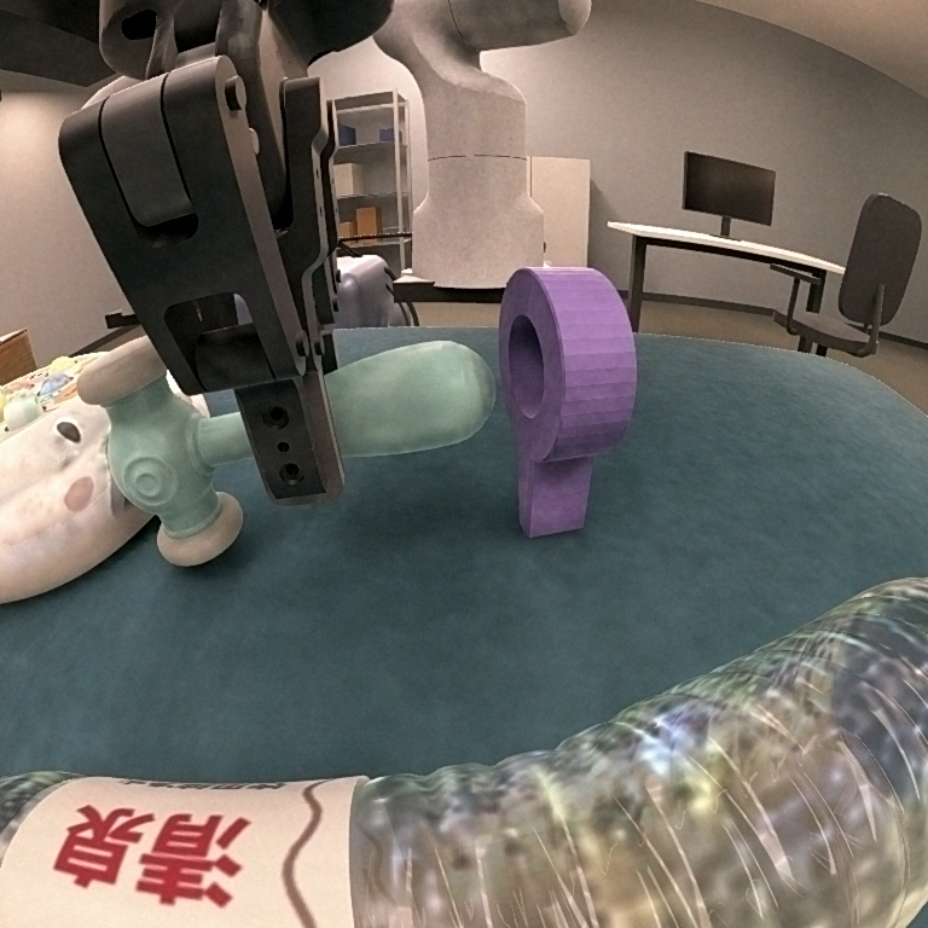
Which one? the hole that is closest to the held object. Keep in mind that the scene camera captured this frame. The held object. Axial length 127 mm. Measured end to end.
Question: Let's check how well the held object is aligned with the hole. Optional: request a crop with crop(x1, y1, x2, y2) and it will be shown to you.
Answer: crop(120, 160, 610, 650)
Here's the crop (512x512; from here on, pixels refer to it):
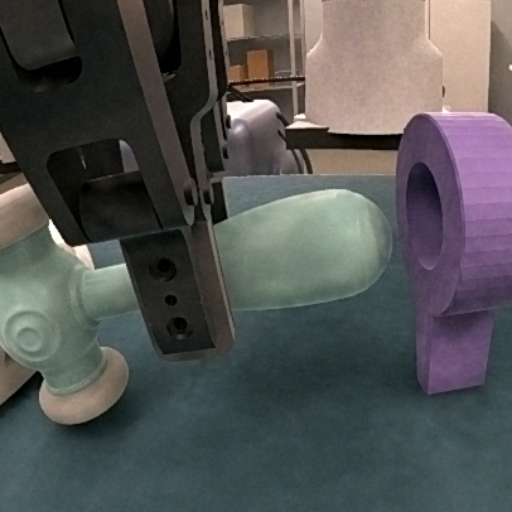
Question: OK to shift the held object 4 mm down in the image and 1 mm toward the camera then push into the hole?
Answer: Not yet. That move goes the wrong way. Tilt the held object's tail end 5 degrees up in the image and 4 degrees toward the camera, pivoting on its leading end. Move the held object 4 mm up in the image and 1 mm toward the camera. Then push it straight in.
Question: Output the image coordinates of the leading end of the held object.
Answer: x=391, y=232
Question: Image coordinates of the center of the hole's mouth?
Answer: x=422, y=215
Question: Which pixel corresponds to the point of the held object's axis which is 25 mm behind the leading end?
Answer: x=303, y=249
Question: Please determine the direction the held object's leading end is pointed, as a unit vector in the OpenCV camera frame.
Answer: [0.98, -0.20, 0.08]
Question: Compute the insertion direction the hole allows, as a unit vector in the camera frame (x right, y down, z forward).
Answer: [0.98, -0.13, 0.16]
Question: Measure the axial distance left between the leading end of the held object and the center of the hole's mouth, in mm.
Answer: 9
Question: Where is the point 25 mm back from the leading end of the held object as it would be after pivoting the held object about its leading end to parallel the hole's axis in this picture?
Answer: x=303, y=242
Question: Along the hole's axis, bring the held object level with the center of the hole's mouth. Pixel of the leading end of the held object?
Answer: x=422, y=230
